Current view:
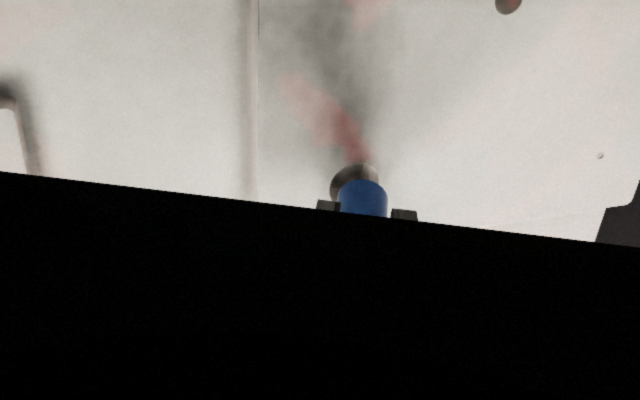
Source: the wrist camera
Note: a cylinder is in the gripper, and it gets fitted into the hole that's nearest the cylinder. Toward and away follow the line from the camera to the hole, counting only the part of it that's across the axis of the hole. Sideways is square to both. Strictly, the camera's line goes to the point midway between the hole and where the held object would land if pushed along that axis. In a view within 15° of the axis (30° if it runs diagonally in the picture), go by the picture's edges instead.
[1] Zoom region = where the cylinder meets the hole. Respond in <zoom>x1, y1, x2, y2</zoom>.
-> <zoom>300, 140, 400, 240</zoom>
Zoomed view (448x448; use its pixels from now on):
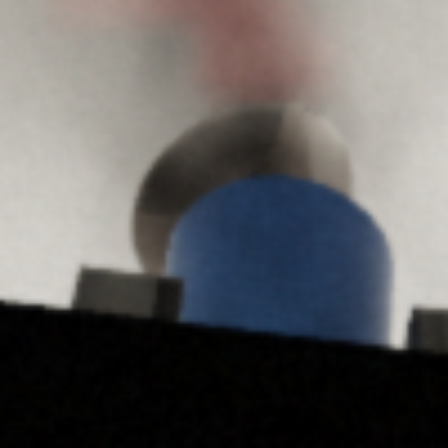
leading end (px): x=281, y=261
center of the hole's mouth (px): x=244, y=207
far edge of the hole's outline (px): x=296, y=282
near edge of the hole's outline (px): x=189, y=129
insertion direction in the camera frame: [-0.31, -0.52, 0.80]
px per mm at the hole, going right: 13.9
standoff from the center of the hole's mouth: 7.0 mm
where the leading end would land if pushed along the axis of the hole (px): x=246, y=211
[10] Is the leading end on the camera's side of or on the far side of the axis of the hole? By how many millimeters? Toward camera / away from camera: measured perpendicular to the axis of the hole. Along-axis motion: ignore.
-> far side, 0.4 mm
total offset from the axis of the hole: 0.4 mm
